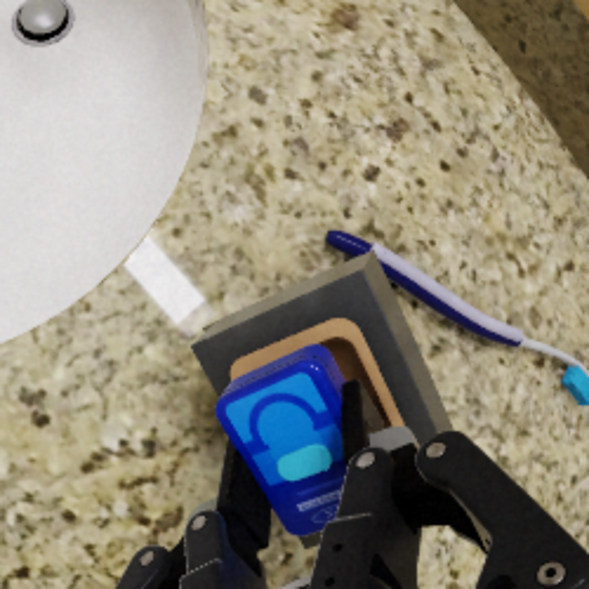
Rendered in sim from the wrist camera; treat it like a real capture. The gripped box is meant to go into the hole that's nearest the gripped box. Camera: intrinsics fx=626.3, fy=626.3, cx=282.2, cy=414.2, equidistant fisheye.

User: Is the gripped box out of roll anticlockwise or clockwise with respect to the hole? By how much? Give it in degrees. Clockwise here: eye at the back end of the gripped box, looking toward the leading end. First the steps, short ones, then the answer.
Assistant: Across its leading end, its midline runs from (263, 450) to (362, 410)
Matched to the hole, that would run from (262, 449) to (362, 411)
So it's rolled about 1° anticlockwise
Answer: anticlockwise, 1°
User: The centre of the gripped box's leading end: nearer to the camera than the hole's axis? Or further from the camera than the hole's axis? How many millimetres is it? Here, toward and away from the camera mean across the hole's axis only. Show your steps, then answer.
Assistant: Leading end at (311, 431), hole at (329, 427)
Gap along the axis ≈ 16.6 mm
Pushed straight in, it lands at (320, 410)
Its miss has a component of 12.4 px nearer to the camera
Scale that way ≈ 2.43 px/mm
Offset = 12.4 / 2.43 = 5.1 mm
Answer: nearer, 5.1 mm
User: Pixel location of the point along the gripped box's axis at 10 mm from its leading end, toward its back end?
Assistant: (306, 445)
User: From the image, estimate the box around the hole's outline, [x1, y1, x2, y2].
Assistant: [239, 331, 416, 509]
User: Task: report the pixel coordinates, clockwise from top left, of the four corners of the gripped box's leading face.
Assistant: (223, 382), (323, 337), (396, 478), (300, 512)
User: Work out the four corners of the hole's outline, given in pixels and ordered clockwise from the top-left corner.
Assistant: (239, 375), (347, 331), (416, 477), (312, 509)
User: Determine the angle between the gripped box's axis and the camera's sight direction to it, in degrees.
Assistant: 28°
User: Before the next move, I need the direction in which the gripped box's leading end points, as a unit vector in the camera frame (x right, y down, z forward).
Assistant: [0.19, -0.43, 0.88]
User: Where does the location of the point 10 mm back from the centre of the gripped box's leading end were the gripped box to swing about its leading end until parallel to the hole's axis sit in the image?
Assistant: (305, 445)
